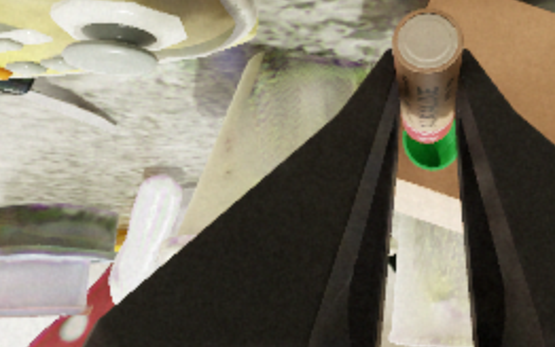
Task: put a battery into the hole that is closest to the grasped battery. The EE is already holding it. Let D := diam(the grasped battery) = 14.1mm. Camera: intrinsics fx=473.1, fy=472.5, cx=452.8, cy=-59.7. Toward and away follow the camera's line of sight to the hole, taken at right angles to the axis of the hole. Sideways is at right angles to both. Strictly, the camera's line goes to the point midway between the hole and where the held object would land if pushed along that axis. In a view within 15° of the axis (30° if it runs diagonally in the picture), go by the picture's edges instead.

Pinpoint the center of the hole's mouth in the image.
(432, 138)
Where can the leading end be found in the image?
(427, 118)
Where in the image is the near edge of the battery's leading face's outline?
(414, 141)
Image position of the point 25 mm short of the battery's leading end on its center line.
(427, 85)
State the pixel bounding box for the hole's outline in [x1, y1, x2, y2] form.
[405, 111, 458, 167]
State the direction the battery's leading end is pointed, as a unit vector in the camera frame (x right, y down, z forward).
[-0.04, 0.61, 0.79]
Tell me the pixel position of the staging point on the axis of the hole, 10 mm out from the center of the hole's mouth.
(438, 128)
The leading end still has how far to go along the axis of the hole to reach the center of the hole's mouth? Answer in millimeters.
10.5 mm
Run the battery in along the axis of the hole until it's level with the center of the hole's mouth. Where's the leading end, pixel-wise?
(422, 129)
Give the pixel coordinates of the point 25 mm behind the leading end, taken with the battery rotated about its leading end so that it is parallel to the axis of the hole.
(445, 86)
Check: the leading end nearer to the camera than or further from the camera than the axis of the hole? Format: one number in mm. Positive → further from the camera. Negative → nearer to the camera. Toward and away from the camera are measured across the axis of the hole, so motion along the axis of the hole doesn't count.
+0.6
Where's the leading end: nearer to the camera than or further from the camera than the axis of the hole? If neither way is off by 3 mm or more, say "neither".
neither
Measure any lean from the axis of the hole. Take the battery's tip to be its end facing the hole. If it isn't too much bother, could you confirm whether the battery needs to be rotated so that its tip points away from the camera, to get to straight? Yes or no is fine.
No
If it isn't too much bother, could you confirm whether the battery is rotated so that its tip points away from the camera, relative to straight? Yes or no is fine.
Yes
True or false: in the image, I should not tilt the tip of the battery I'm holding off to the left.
False
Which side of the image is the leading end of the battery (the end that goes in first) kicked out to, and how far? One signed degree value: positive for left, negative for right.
-8°
